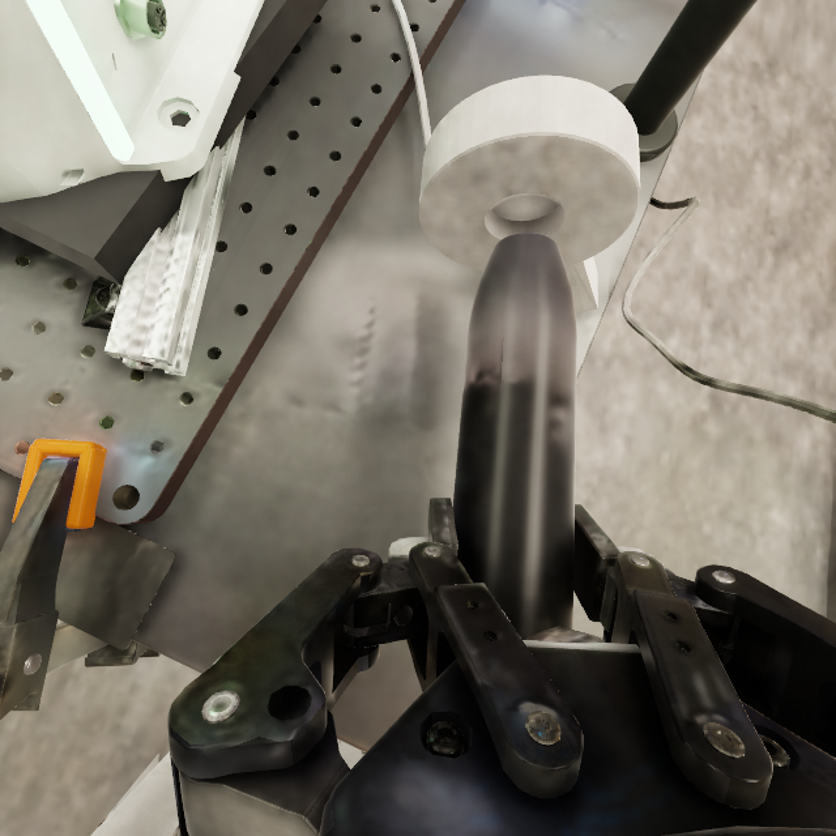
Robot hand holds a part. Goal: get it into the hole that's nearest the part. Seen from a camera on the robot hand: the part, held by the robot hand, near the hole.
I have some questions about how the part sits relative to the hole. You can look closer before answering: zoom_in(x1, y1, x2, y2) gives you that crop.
zoom_in(340, 120, 790, 570)
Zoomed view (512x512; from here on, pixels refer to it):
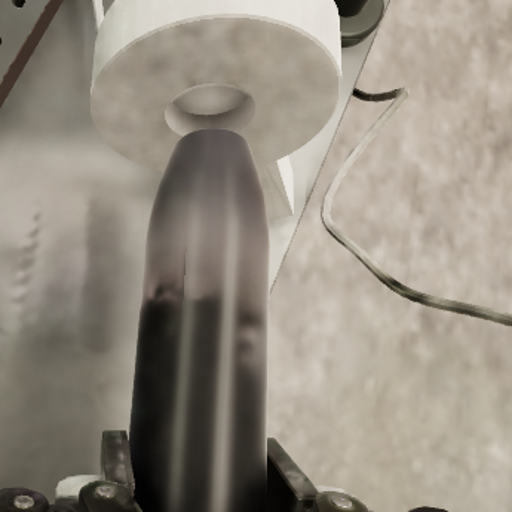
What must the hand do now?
Move the part 0.8 mm left and 5.0 mm farther from the camera. Then push it straight in.
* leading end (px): (210, 148)
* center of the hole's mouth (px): (209, 113)
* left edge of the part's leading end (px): (173, 149)
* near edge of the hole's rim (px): (210, 83)
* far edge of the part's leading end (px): (210, 169)
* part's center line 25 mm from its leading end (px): (207, 214)
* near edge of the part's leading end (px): (211, 123)
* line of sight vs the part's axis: 55.0°
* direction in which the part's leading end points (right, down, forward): [0.10, -0.96, 0.25]
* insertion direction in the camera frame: [0.08, -0.97, 0.23]
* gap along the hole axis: 16.9 mm
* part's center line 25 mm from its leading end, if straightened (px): (208, 216)
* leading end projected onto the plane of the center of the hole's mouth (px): (211, 104)
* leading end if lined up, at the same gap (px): (208, 156)
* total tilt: 2.3°
